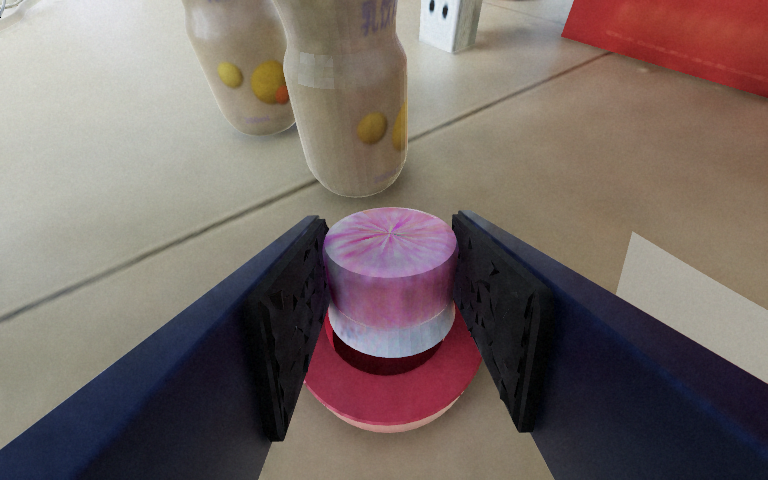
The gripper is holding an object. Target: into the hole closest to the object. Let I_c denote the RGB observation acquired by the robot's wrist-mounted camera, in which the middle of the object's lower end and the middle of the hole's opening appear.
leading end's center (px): (391, 303)
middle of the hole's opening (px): (386, 309)
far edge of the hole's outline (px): (383, 258)
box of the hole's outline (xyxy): [324, 258, 448, 375]
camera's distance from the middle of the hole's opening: 10.2 cm
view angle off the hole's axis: 25°
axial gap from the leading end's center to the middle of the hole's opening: 8.6 mm
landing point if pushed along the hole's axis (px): (391, 314)
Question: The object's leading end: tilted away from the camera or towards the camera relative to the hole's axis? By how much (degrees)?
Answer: towards, 19°
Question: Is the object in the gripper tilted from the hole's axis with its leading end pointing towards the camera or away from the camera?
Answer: towards
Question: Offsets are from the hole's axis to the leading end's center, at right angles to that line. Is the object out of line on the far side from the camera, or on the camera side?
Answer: On the camera side, 2.0 mm.
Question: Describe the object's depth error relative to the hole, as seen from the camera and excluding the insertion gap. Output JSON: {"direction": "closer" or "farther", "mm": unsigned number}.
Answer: {"direction": "closer", "mm": 2.0}
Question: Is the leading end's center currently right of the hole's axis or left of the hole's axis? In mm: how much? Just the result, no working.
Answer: right, 1.8 mm
